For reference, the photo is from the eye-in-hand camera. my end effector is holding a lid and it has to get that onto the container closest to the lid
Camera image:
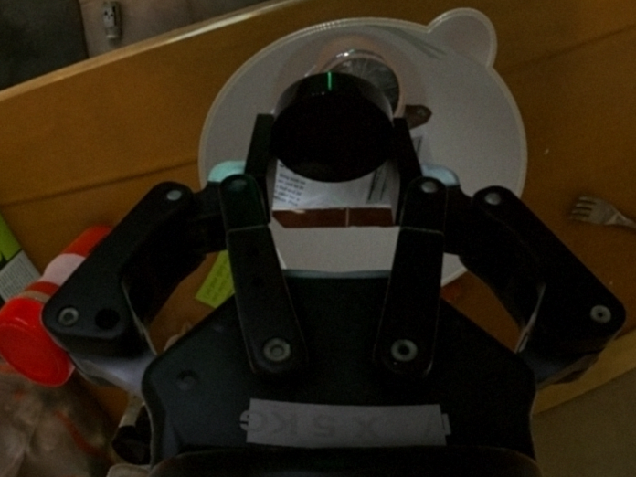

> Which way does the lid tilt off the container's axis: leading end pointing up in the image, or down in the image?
Up

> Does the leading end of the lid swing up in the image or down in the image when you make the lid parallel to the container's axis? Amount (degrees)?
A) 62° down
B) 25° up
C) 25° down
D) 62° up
C
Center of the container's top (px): (358, 95)
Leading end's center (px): (332, 120)
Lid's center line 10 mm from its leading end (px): (332, 138)
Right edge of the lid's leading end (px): (391, 119)

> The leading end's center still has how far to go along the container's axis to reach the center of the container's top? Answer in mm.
Unclear when looking along the axis: probably 33 to 56 mm. A look from the side would settle it.
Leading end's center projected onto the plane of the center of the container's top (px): (331, 94)
